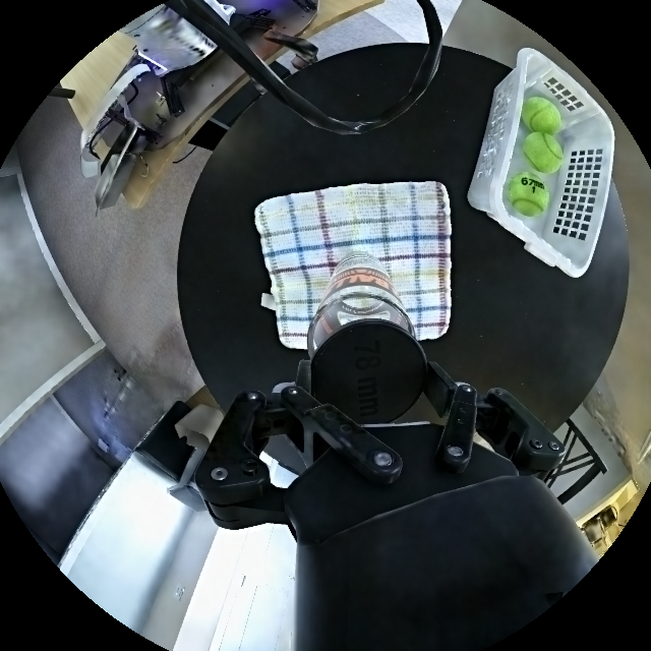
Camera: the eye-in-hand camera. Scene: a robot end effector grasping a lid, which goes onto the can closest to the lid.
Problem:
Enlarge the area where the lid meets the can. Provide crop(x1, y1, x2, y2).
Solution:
crop(240, 240, 460, 460)
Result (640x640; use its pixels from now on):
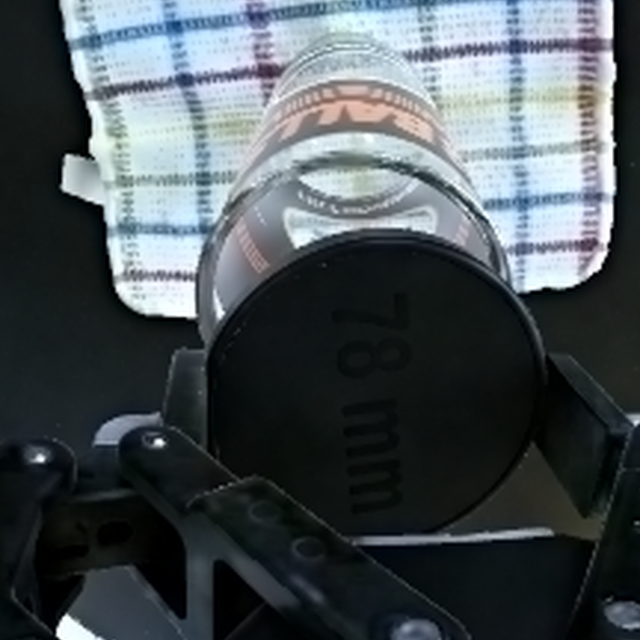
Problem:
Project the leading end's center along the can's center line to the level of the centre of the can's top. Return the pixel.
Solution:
(372, 368)
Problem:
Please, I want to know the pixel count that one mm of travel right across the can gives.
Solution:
4.3
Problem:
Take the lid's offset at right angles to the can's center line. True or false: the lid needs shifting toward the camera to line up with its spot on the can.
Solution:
True
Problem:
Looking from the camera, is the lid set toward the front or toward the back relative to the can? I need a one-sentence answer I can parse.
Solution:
It is set toward the back.
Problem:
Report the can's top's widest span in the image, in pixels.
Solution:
321
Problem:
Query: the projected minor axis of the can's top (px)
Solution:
281
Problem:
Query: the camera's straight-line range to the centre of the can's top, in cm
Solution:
16.8 cm
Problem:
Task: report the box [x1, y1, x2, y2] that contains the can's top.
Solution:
[193, 152, 513, 435]
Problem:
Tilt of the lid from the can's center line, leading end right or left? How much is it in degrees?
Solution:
9 deg left
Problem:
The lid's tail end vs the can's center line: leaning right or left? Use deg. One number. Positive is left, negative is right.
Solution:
-9
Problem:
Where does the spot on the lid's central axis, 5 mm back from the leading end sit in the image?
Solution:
(376, 404)
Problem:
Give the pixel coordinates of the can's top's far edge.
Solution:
(357, 435)
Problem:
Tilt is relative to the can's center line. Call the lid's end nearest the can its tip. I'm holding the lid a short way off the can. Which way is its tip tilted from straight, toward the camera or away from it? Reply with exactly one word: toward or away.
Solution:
away
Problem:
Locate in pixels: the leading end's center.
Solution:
(373, 394)
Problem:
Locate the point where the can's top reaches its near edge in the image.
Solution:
(346, 152)
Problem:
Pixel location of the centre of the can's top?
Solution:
(353, 309)
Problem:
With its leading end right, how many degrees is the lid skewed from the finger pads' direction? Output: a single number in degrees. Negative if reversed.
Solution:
0
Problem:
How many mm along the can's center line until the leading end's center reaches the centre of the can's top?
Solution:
10.7 mm
